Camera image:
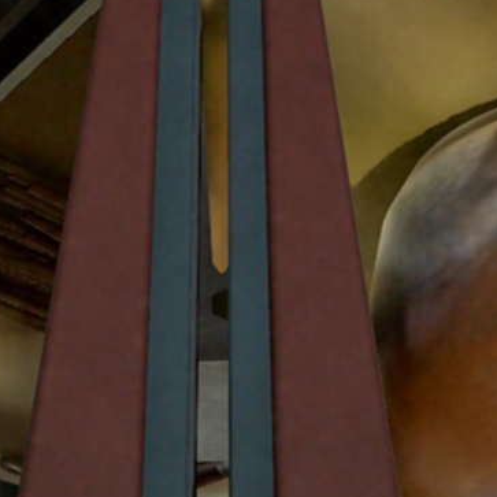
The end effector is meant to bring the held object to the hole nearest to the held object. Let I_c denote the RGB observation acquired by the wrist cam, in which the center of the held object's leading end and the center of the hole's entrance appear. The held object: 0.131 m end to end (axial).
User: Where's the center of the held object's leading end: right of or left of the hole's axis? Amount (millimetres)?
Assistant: 2.2 mm left
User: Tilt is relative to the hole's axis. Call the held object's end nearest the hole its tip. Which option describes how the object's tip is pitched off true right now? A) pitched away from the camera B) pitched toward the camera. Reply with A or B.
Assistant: A
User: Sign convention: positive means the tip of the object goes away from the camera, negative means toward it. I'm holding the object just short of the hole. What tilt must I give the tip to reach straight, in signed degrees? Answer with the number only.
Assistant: -16
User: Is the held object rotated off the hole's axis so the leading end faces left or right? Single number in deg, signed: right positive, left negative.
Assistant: 0
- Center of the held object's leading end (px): (221, 269)
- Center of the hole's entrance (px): (231, 304)
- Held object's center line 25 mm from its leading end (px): (221, 232)
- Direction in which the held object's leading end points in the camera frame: [0.00, 0.48, 0.88]
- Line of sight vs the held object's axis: 16°
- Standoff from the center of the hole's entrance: 14.8 mm
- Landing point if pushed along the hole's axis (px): (221, 305)
